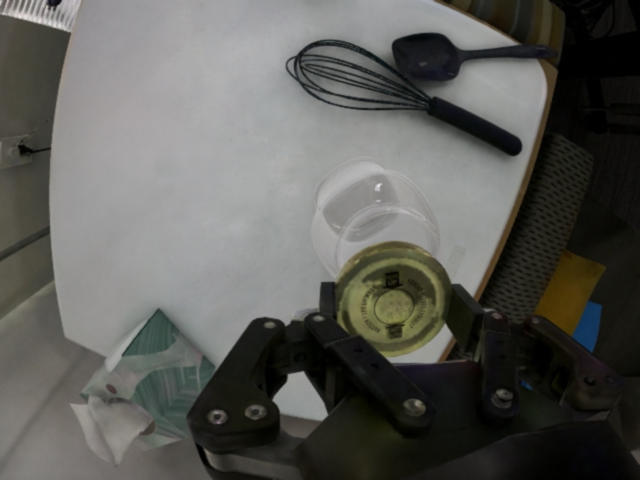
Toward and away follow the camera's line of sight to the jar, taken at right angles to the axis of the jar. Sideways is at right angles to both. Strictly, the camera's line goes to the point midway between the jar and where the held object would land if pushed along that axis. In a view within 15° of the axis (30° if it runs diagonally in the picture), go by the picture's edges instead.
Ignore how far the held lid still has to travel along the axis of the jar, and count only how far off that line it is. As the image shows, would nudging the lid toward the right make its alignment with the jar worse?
No
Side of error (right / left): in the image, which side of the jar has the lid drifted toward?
Left
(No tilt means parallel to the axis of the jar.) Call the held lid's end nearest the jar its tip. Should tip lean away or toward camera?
toward
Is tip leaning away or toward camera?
away
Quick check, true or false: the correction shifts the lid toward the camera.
True
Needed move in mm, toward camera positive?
16.0 mm
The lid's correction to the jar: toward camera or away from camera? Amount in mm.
Toward camera, 16.0 mm.
